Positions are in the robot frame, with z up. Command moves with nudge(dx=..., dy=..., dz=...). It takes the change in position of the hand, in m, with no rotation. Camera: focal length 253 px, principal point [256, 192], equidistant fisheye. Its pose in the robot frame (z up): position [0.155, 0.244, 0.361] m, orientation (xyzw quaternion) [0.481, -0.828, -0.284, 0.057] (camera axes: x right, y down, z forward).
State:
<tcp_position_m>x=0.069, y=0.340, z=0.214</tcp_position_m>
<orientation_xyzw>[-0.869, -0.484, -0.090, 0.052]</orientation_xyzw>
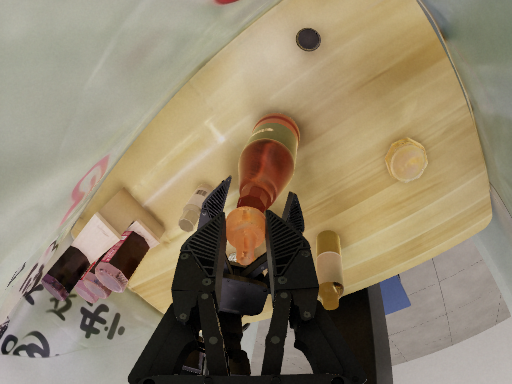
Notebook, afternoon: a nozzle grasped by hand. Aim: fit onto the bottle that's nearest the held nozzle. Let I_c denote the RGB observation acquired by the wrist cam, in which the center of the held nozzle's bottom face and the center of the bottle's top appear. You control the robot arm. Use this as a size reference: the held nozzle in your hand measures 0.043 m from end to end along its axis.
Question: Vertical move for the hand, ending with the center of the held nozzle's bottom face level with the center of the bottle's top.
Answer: nudge(dx=0.000, dy=0.000, dz=-0.018)
